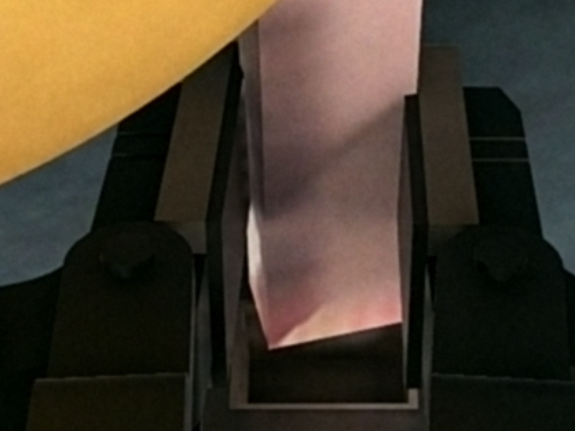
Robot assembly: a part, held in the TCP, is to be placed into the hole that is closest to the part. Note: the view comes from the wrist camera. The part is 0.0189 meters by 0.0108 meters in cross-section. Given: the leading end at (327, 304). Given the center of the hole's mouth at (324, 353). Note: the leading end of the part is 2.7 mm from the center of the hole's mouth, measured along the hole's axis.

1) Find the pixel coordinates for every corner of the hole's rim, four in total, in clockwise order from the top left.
(243, 304), (407, 304), (408, 403), (237, 403)
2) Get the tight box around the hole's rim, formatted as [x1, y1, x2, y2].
[237, 304, 408, 403]
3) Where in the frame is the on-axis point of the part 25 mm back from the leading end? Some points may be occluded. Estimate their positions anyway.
(329, 190)
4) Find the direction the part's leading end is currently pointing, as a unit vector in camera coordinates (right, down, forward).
[-0.05, 0.69, 0.72]
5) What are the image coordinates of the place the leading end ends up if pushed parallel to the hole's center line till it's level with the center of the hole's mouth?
(327, 313)
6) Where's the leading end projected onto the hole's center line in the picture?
(324, 343)
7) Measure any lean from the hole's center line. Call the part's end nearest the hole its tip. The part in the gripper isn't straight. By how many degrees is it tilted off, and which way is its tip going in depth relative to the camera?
5°, tip toward the camera
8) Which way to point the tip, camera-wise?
Away from the camera.
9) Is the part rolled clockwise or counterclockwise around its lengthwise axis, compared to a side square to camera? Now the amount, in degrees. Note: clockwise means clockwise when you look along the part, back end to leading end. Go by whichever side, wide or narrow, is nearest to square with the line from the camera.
16° counterclockwise
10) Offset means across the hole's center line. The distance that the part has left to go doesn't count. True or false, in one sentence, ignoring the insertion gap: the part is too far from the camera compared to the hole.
True, it is too far from the camera.
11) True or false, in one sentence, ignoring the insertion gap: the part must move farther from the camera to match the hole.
False, it must not move farther from the camera.
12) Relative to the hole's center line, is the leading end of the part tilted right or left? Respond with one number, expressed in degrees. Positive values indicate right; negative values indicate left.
-1
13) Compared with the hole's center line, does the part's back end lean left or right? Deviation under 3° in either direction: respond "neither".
neither
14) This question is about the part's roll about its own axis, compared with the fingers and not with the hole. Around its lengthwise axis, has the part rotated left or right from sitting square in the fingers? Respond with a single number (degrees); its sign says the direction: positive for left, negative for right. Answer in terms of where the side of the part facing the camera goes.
-16
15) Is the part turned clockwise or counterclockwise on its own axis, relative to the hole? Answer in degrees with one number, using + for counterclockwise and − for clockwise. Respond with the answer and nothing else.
16
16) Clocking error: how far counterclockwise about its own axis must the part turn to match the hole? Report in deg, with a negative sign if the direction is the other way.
-16
